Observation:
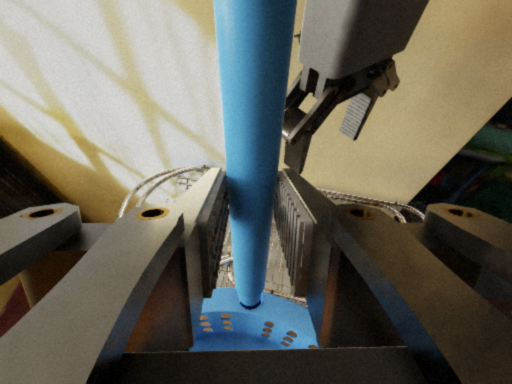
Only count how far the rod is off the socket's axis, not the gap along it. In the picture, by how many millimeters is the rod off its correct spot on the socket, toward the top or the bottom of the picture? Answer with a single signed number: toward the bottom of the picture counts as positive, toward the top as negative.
+3 mm

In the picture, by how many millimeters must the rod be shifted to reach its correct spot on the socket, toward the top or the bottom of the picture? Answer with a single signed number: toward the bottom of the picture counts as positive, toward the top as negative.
-3 mm

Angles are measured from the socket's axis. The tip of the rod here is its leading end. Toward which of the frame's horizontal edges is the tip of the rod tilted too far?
Toward the bottom edge

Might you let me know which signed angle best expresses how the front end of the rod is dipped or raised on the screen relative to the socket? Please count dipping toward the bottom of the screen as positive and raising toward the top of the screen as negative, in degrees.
+9°

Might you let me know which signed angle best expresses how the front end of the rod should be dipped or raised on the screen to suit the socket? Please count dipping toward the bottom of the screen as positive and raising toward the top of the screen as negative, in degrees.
-9°
